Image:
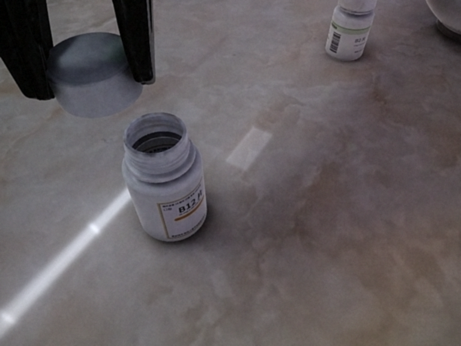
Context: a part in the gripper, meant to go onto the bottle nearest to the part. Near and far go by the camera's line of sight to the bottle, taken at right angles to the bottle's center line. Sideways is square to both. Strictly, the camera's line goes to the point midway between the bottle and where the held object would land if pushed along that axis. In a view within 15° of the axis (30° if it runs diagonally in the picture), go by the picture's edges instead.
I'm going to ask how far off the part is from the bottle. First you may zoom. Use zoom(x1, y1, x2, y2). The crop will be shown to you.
zoom(0, 0, 230, 230)
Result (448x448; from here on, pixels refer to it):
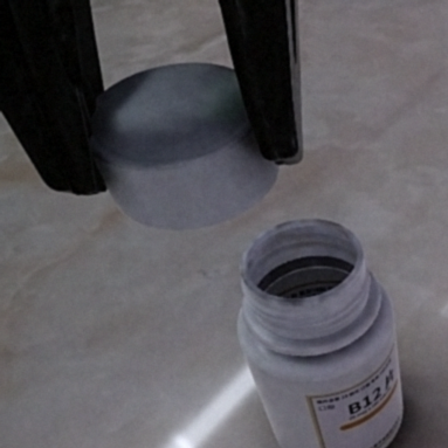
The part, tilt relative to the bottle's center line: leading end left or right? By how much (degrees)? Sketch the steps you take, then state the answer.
Leading end at (197, 173)
10 mm back along its center line: (178, 124)
If it were straight, that would be at (179, 122)
The difference has a component of 1.4 px left
At about 6.43 px/mm, that's 1.4 / 6.43 = 0.2 mm
Its back end leans asin(0.2 / 10) = 1° that way, so its leading end points right
Answer: Right, 1 degree
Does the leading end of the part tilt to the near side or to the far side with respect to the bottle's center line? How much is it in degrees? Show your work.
If it were straight, the part would be seen about 56° from end-on
It's seen about 54° from end-on
Its back end leans 56 - 54 = 2° to the near side, so its leading end points to the far side
Answer: Far side, 2 degrees
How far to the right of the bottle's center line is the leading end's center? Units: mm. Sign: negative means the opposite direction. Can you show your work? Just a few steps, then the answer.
Leading end at (197, 173), bottle at (302, 257)
Gap along the axis ≈ 20.7 mm
Pushed straight on, it lands at (228, 260)
Its miss has a component of 71.3 px left
Scale that way ≈ 5.17 px/mm
Offset = 71.3 / 5.17 = 13.8 mm
Answer: -13.8
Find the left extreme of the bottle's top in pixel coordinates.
(239, 273)
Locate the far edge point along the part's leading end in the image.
(186, 126)
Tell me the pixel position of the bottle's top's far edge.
(288, 219)
